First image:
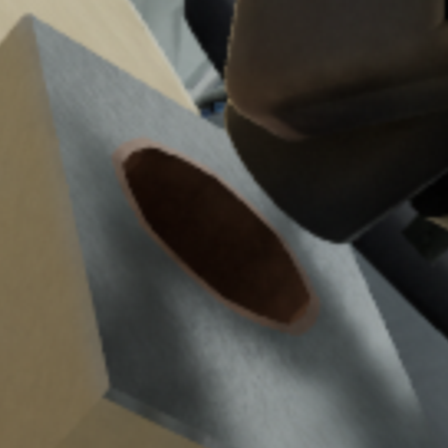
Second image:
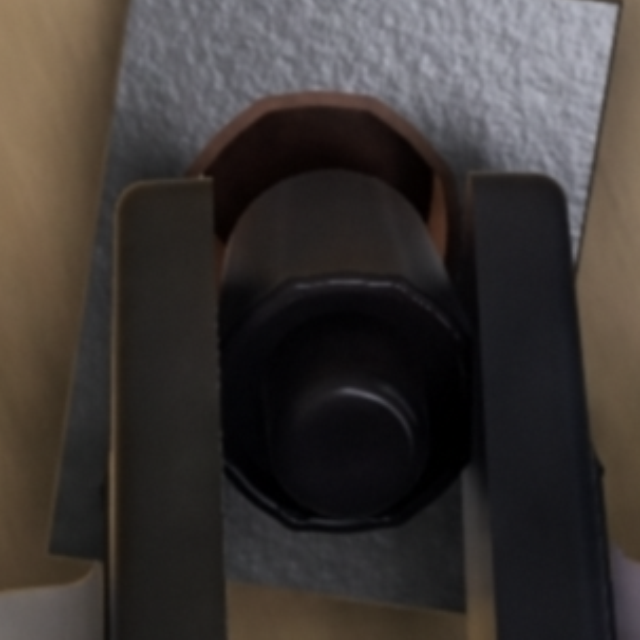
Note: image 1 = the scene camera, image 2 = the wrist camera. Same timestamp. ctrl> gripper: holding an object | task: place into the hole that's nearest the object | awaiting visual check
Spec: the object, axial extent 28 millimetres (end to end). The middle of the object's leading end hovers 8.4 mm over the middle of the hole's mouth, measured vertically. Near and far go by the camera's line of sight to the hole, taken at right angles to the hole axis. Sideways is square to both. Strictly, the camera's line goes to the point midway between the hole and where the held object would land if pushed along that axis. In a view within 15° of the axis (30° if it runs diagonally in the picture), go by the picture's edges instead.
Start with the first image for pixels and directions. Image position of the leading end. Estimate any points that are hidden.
(289, 170)
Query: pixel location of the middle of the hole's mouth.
(218, 232)
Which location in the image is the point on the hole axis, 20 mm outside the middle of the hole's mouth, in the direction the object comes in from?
(372, 64)
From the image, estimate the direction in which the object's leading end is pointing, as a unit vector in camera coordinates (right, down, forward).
[-0.68, 0.64, 0.36]
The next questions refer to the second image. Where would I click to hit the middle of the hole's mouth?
(318, 231)
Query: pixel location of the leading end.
(329, 267)
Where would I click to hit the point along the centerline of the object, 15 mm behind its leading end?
(339, 356)
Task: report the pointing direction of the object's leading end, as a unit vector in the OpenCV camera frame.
[-0.06, -0.19, 0.98]
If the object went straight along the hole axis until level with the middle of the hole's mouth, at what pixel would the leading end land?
(328, 237)
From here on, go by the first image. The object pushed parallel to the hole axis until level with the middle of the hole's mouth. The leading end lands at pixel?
(225, 238)
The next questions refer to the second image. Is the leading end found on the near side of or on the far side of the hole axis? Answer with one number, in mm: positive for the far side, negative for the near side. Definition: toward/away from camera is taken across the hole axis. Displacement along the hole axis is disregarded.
0
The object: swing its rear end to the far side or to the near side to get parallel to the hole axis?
near side
